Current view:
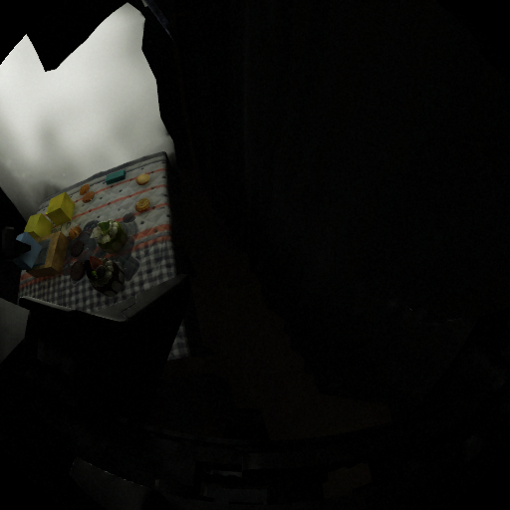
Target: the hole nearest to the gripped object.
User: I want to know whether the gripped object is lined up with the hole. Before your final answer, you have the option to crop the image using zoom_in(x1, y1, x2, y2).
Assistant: zoom_in(0, 200, 100, 300)
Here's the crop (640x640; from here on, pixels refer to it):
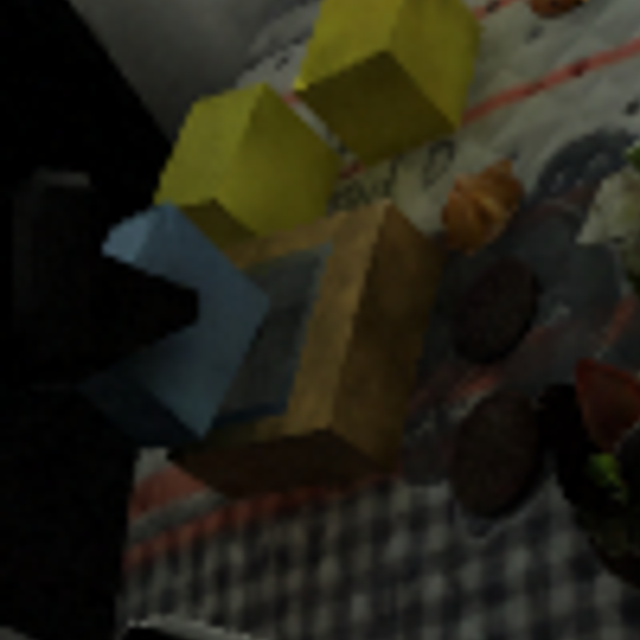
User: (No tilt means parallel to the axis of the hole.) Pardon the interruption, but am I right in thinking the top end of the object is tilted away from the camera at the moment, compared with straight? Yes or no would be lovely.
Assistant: Yes
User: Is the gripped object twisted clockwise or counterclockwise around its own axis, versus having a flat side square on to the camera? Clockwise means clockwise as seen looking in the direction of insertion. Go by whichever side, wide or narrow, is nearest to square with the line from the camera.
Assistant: Counterclockwise
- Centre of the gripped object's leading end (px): [206, 377]
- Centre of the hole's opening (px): [254, 338]
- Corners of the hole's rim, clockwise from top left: [231, 282], [320, 256], [282, 400], [193, 419]
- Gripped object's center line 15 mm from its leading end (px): [180, 354]
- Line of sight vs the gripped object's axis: 72 degrees
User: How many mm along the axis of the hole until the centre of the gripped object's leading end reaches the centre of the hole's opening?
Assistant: Hard to tell from this far: probably 0 to 59 mm. A closer look would settle it.
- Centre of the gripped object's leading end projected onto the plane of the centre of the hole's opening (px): [231, 395]
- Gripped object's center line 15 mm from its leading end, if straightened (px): [181, 359]
